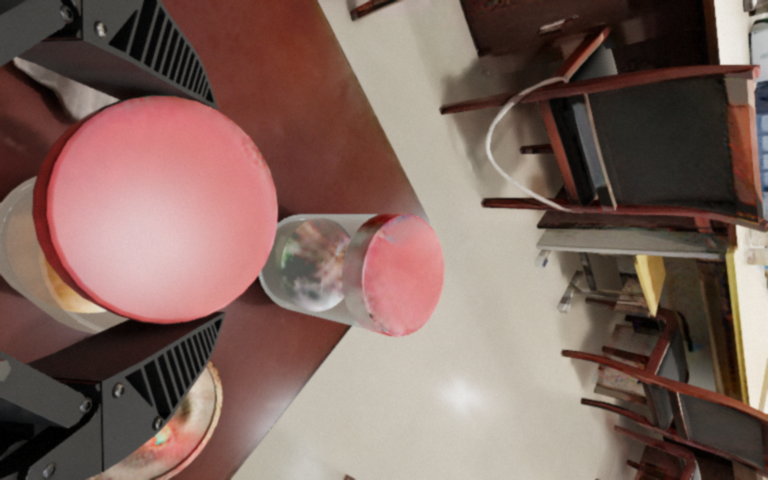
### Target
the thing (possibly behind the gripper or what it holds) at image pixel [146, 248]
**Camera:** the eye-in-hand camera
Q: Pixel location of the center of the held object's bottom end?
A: (162, 210)

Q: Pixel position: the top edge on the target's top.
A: (152, 160)

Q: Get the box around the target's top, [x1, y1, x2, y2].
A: [38, 160, 228, 336]

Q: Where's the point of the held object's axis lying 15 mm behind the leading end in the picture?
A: (181, 211)

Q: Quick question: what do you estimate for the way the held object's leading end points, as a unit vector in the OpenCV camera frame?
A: [-0.72, -0.05, 0.69]

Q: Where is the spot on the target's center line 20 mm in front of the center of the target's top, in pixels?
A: (166, 252)

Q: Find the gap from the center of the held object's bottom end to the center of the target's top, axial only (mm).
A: 16.0 mm

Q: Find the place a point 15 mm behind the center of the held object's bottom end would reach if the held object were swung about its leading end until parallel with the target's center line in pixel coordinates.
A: (180, 210)

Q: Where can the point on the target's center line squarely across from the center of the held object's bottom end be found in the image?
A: (162, 251)

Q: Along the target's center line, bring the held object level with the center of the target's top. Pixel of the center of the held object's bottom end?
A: (146, 211)

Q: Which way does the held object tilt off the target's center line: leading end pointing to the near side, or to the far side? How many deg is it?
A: Near side, 1°

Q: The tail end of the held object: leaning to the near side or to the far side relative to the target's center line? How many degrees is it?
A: Far side, 1°

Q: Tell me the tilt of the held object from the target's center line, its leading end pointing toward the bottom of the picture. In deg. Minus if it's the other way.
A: 0

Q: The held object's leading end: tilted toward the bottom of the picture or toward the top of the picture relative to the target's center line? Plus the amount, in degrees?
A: 0°

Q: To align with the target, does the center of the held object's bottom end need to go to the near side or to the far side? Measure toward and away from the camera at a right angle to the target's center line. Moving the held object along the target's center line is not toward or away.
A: Far side

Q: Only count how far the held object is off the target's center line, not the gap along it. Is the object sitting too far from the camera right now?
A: No

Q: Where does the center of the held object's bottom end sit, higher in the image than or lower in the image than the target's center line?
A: Higher

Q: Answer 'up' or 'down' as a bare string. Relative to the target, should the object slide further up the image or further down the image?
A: down
